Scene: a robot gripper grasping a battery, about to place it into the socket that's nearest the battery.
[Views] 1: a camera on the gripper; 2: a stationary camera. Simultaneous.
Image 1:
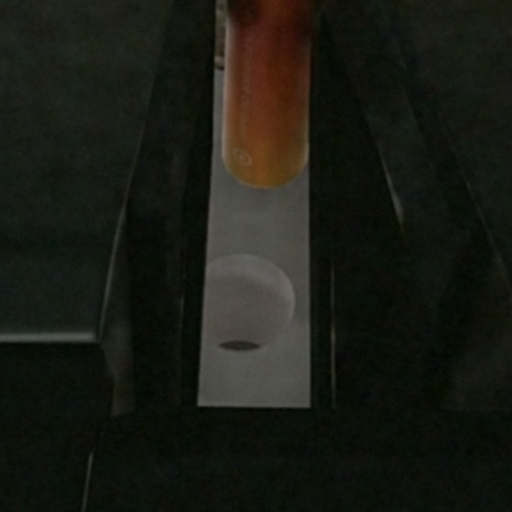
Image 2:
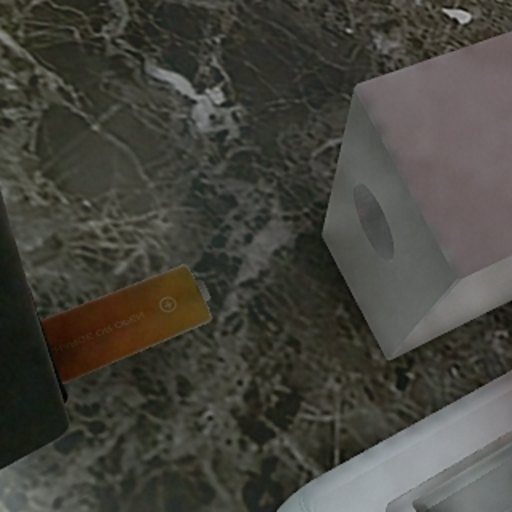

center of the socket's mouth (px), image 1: (241, 301)
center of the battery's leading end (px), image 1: (264, 160)
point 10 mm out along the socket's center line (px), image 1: (242, 263)
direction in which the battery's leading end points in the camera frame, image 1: [-0.10, 0.68, 0.73]
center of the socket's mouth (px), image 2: (373, 222)
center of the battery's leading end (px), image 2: (206, 289)
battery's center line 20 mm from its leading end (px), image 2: (82, 339)
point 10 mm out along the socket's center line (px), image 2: (321, 244)
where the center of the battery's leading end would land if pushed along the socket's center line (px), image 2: (367, 222)
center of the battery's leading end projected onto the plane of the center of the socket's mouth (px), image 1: (256, 286)
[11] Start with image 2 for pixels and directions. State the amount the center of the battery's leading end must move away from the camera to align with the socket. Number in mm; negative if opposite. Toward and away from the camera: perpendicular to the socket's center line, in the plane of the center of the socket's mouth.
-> -3.0
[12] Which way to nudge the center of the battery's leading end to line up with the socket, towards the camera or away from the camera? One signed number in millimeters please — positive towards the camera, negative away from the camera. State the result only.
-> 3.0
